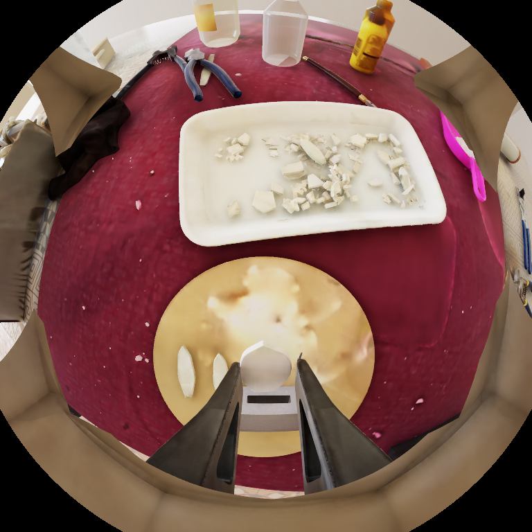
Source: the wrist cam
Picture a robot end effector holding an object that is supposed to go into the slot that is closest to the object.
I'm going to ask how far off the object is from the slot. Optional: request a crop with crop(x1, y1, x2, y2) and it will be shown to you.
crop(200, 320, 320, 440)
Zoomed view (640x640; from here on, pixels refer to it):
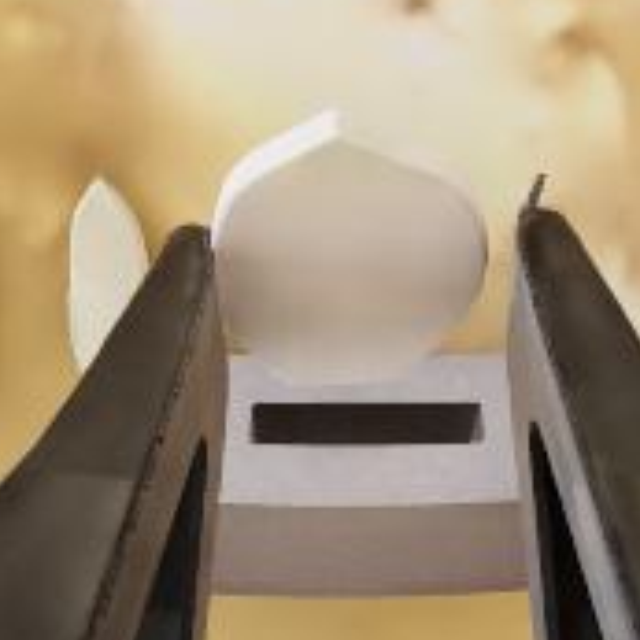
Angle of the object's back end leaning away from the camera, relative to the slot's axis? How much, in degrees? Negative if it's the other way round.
-1
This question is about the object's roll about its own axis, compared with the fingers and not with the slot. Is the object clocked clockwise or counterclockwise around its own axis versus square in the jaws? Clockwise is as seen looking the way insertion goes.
counterclockwise
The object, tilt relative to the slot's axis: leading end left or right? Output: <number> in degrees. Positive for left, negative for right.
0
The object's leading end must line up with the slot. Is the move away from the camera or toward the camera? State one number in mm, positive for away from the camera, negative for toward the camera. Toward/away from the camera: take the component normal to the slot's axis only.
+5.2
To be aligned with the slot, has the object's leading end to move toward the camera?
no
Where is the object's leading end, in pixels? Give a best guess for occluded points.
[338, 374]
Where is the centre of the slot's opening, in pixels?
[367, 423]
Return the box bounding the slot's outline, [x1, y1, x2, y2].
[248, 399, 485, 444]
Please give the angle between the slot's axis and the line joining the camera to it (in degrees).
28
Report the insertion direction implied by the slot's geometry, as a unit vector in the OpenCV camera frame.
[-0.03, 0.91, 0.42]
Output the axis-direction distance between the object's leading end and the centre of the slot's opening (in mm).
20.8
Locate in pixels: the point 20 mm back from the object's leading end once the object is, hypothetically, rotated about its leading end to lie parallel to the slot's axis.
[344, 269]
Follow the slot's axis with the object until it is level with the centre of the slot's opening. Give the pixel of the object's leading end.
[334, 457]
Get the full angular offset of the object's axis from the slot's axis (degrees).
1
